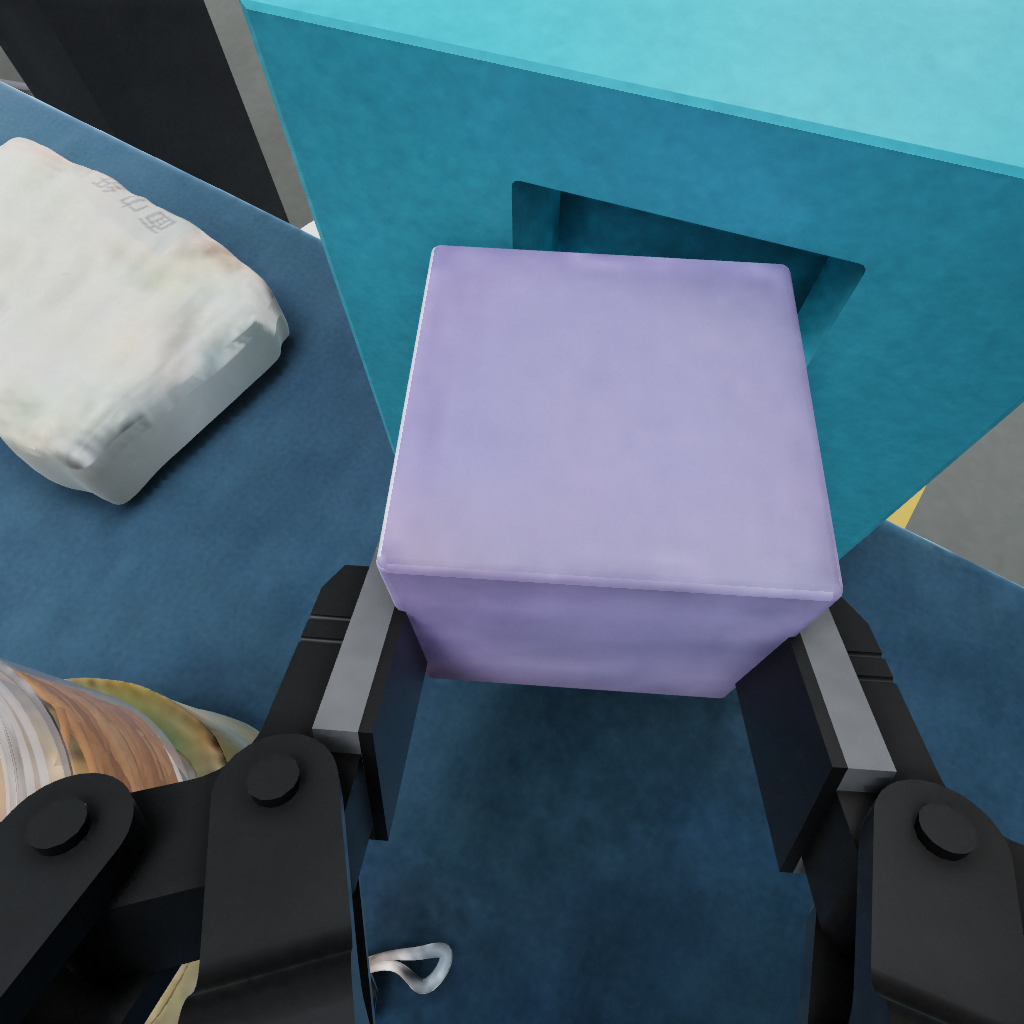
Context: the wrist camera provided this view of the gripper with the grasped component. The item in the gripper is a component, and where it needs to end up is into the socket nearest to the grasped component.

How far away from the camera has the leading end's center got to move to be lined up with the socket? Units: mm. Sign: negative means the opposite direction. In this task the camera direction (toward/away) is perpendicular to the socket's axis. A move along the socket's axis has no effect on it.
-1.1

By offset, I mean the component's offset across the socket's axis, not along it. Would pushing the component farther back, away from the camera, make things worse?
Yes

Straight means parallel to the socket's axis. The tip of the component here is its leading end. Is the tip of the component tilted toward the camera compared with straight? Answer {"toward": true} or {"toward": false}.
{"toward": false}

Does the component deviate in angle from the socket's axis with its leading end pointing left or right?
Left

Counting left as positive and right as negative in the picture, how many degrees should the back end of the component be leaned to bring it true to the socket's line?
15°

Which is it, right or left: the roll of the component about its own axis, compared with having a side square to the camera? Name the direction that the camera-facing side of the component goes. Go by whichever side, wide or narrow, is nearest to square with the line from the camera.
Right
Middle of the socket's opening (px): [653, 335]
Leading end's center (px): [592, 363]
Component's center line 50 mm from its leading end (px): [585, 645]
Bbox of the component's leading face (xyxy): [431, 240, 790, 449]
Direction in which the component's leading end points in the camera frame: [0.07, -0.89, 0.45]
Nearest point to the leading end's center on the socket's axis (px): [639, 375]
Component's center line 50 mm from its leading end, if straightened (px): [492, 631]
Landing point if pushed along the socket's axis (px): [606, 324]
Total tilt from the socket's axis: 16°
